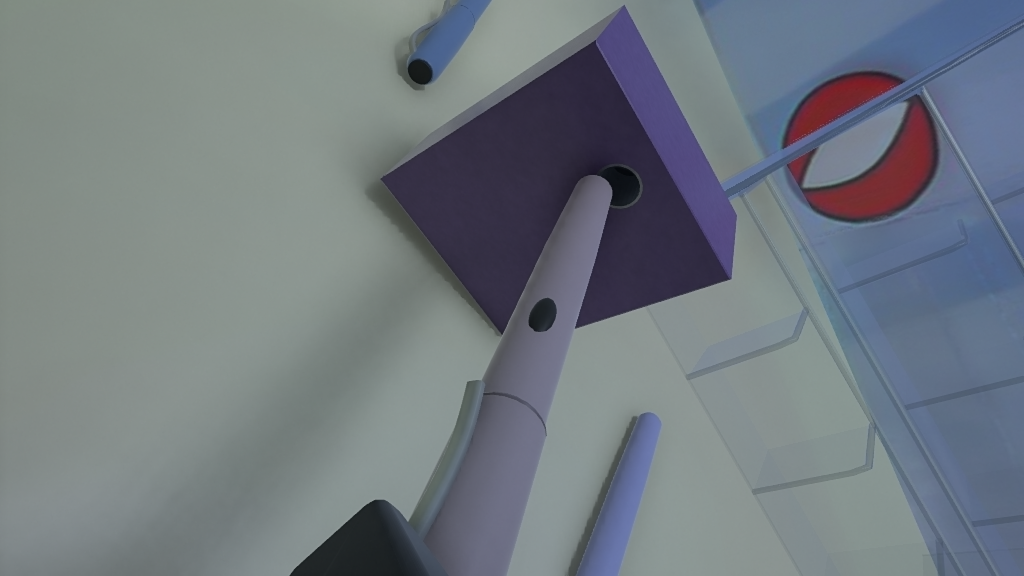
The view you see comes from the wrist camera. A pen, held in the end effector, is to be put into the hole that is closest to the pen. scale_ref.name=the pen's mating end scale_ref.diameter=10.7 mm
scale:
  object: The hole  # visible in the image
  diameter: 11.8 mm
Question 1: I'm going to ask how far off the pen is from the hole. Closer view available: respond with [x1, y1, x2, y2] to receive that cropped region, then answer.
[530, 160, 670, 300]
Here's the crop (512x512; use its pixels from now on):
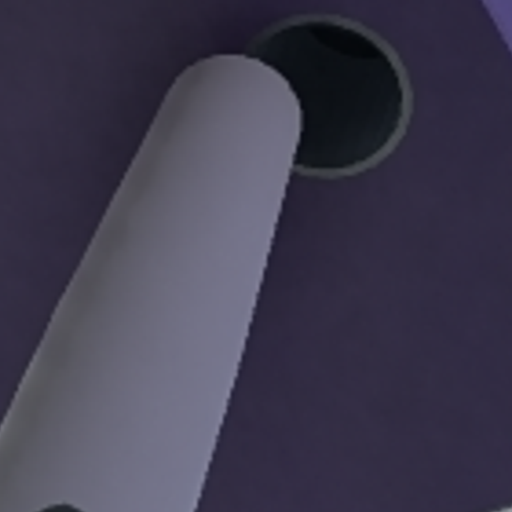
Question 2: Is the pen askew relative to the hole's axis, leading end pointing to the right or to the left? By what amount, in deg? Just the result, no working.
2° left
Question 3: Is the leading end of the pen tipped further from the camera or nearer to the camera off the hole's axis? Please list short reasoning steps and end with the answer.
If it were straight, the pen would be seen about 30° from end-on
It's seen about 26° from end-on
Its tail end leans 30 - 26 = 4° nearer to the camera, so its leading end points further from the camera
=> further
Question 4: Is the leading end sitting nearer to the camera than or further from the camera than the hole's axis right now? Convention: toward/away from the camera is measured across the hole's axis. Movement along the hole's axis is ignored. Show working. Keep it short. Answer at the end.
Leading end at [236, 107], hole at [320, 97]
Gap along the axis ≈ 2.9 mm
Pushed straight in, it lands at [245, 89]
Its miss has a component of 22.1 px further from the camera
Scale that way ≈ 12.16 px/mm
Offset = 22.1 / 12.16 = 1.8 mm
=> further
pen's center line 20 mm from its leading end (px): [186, 236]
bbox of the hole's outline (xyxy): [240, 22, 402, 169]
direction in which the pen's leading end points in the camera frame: [0.27, -0.56, 0.79]
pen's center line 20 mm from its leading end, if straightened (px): [169, 246]
